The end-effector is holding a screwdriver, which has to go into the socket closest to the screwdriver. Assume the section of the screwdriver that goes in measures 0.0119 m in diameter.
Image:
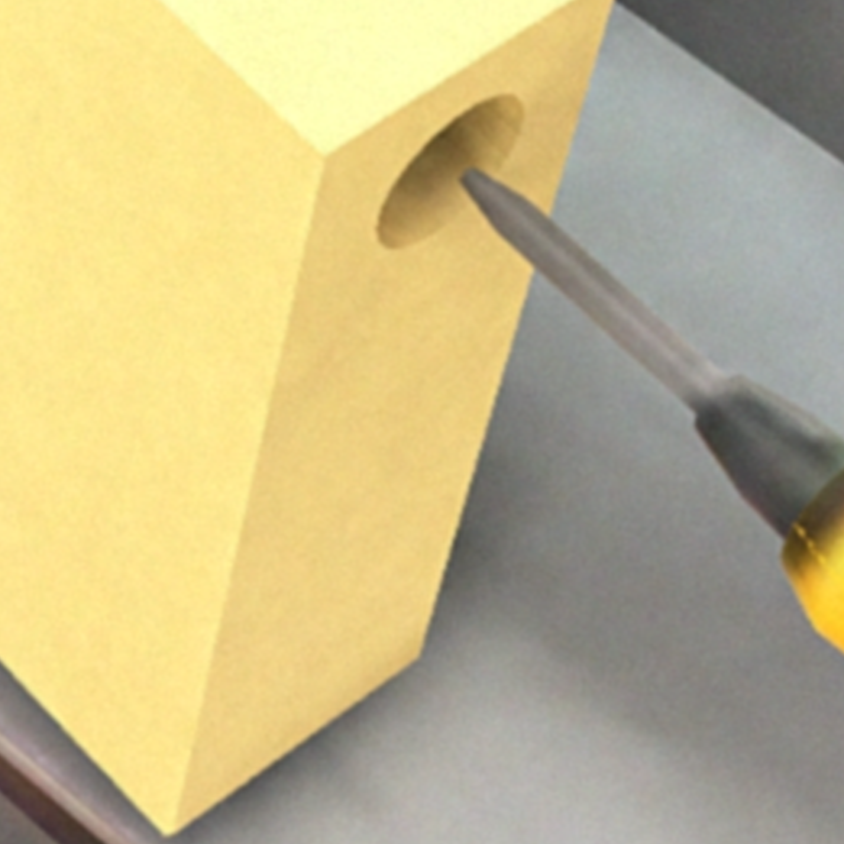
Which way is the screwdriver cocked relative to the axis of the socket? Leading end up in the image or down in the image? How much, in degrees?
Down, 1.0 deg
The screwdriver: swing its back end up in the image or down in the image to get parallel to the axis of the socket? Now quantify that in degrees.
Down, 1.0 deg
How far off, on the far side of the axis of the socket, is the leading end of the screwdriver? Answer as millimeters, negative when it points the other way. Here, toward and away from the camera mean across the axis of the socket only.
-1
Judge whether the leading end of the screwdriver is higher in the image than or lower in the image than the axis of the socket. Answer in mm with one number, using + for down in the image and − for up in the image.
-1
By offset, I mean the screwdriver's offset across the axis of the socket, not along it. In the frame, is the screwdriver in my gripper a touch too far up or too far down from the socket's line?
up
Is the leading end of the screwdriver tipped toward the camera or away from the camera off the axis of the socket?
Away
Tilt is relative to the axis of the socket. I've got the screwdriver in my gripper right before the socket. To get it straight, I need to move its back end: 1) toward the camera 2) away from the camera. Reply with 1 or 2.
2
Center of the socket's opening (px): (450, 172)
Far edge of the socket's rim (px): (477, 197)
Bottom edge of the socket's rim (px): (381, 246)
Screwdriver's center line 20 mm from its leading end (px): (657, 347)
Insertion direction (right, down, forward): [-0.67, -0.64, 0.38]
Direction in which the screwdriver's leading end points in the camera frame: [-0.65, -0.61, 0.45]
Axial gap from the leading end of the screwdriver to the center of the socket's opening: 1 mm
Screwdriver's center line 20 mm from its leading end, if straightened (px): (659, 356)
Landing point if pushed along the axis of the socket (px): (454, 163)
